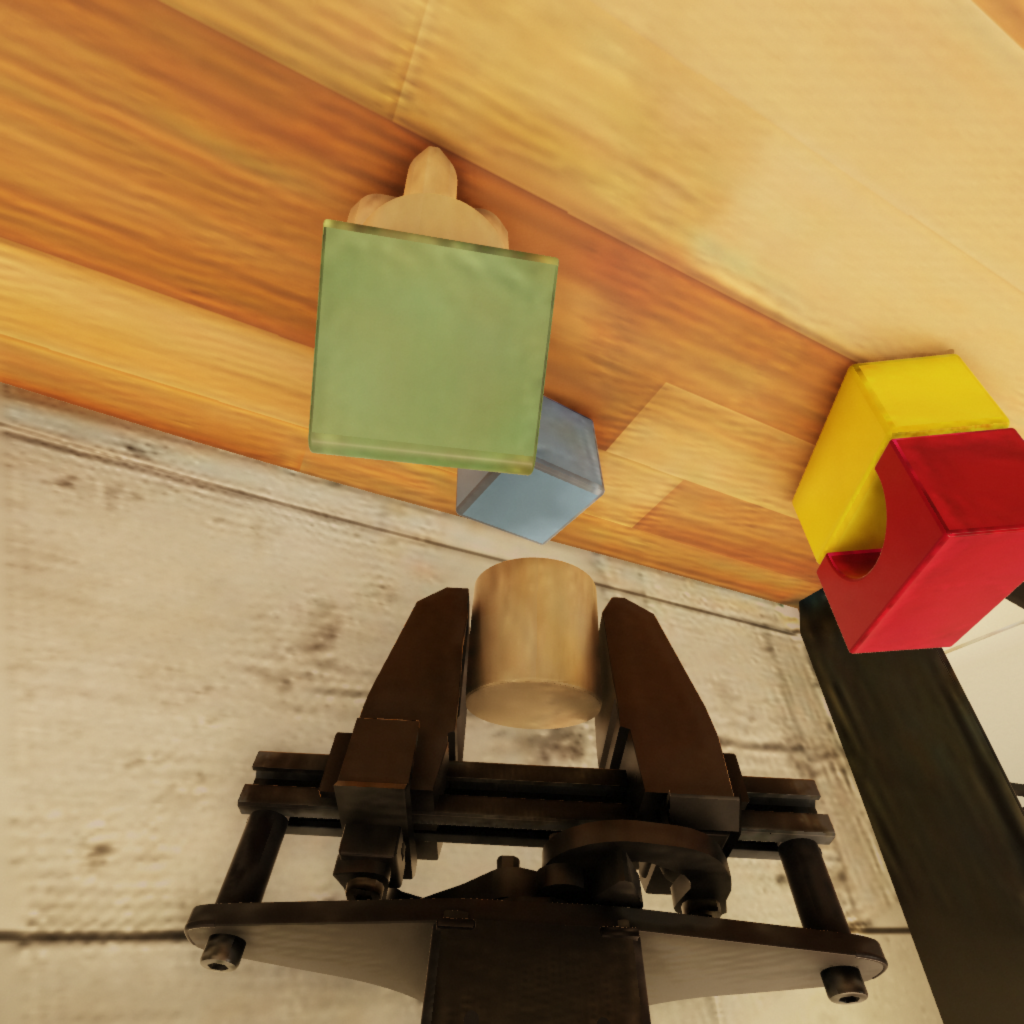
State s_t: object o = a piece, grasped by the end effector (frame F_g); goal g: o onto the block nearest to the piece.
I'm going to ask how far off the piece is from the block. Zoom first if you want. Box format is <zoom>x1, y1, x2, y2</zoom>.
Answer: <zoom>330, 370, 740, 780</zoom>
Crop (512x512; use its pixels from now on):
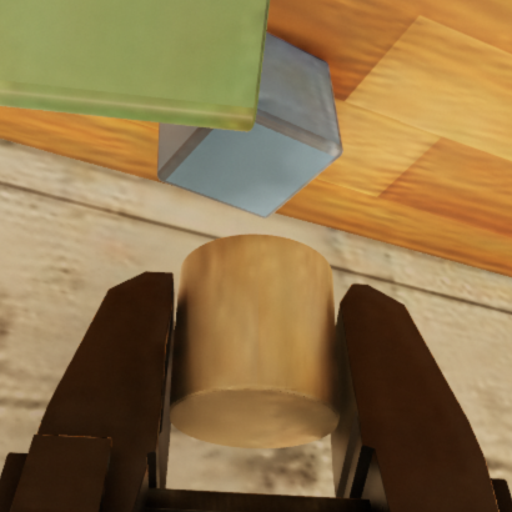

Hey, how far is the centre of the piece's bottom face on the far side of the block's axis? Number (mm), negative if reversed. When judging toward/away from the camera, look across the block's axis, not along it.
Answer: 0.6

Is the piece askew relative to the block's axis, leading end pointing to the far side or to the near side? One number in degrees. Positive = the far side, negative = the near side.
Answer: 0

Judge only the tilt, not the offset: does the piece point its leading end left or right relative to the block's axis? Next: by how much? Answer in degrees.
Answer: 4° right

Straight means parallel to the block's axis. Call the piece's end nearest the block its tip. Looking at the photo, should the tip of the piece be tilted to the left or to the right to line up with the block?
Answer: To the left.
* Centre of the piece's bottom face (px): [255, 274]
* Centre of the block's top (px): [249, 168]
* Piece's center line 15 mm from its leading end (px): [254, 346]
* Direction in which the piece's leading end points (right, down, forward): [0.04, -0.79, 0.61]
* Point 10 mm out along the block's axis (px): [251, 206]
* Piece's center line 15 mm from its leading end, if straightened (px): [260, 346]
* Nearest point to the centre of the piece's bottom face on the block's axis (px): [255, 272]
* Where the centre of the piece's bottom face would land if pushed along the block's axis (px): [249, 170]
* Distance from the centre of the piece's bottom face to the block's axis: 0.6 mm
